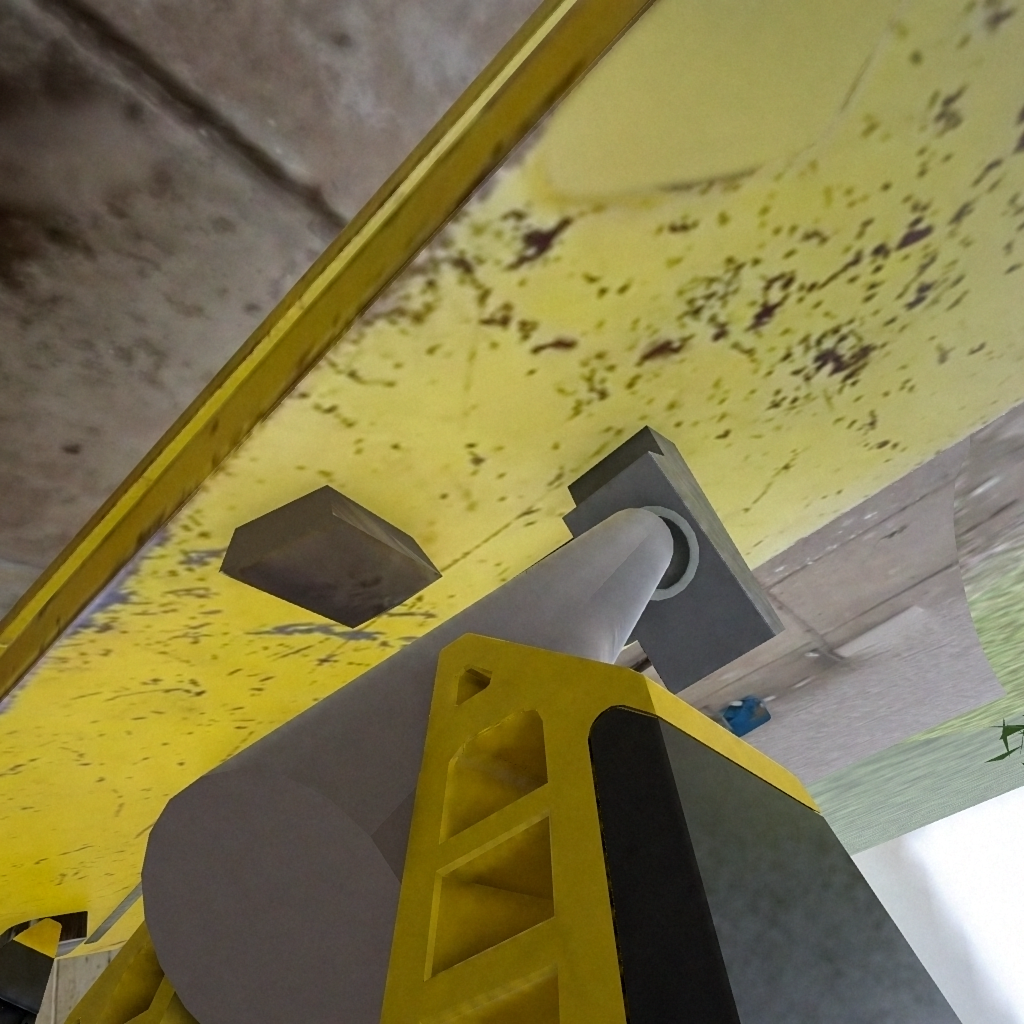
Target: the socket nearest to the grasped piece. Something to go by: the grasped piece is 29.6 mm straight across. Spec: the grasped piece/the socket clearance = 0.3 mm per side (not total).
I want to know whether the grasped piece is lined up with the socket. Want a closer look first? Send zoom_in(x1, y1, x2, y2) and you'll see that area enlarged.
zoom_in(500, 390, 840, 730)
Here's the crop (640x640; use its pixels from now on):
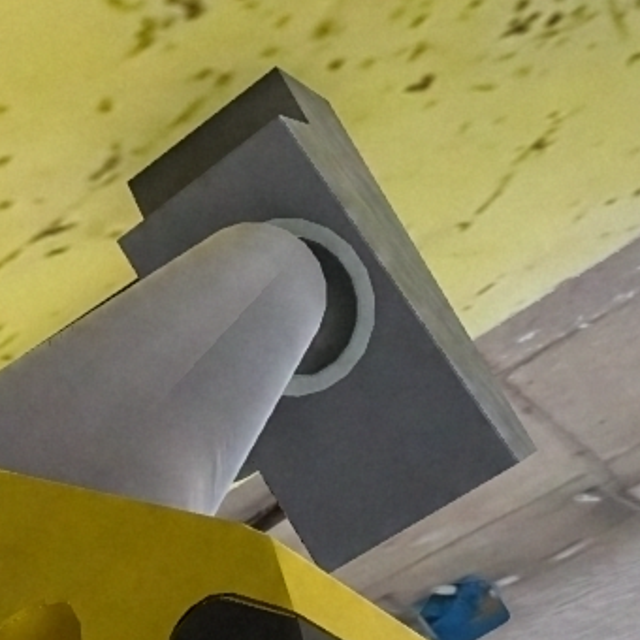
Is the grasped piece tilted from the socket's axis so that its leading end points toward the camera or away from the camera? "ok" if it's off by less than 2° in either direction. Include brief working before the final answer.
Leading end at [253, 293]
50 mm back along its center line: [211, 337]
If it were straight, that would be at [153, 295]
The difference has a component of 52.2 px toward the camera
At about 5.28 px/mm, that's 52.2 / 5.28 = 9.9 mm
Its rear end leans asin(9.9 / 50) = 11° that way, so its leading end points away from the camera
=> away
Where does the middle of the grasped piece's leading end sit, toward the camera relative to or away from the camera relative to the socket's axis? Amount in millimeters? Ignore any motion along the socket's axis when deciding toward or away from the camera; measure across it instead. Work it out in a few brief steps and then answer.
Leading end at [253, 293], socket at [286, 306]
Gap along the axis ≈ 6.4 mm
Pushed straight in, it lands at [264, 292]
Its miss has a component of 21.0 px away from the camera
Scale that way ≈ 4.51 px/mm
Offset = 21.0 / 4.51 = 4.7 mm
=> away, 4.7 mm
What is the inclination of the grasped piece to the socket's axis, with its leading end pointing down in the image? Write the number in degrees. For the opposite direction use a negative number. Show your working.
Leading end at [253, 293]
50 mm back along its center line: [211, 337]
If it were straight, that would be at [153, 295]
The difference has a component of 44.0 px down in the image
At about 5.73 px/mm, that's 44.0 / 5.73 = 7.7 mm
Its rear end leans asin(7.7 / 50) = 9° that way, so its leading end points up in the image
=> -9
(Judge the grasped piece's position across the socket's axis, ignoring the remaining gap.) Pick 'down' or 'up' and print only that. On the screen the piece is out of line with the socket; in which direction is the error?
up
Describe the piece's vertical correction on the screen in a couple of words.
Move it down
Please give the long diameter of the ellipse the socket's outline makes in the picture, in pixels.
144 px
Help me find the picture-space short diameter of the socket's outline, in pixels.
137 px
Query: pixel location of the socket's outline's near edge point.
[357, 304]
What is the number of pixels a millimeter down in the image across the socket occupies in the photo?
4.7
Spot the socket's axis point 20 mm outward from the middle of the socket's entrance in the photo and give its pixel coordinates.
[252, 308]
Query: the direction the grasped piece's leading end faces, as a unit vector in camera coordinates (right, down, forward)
[0.31, -0.11, 0.94]
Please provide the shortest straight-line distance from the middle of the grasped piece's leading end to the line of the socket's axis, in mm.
5.6 mm
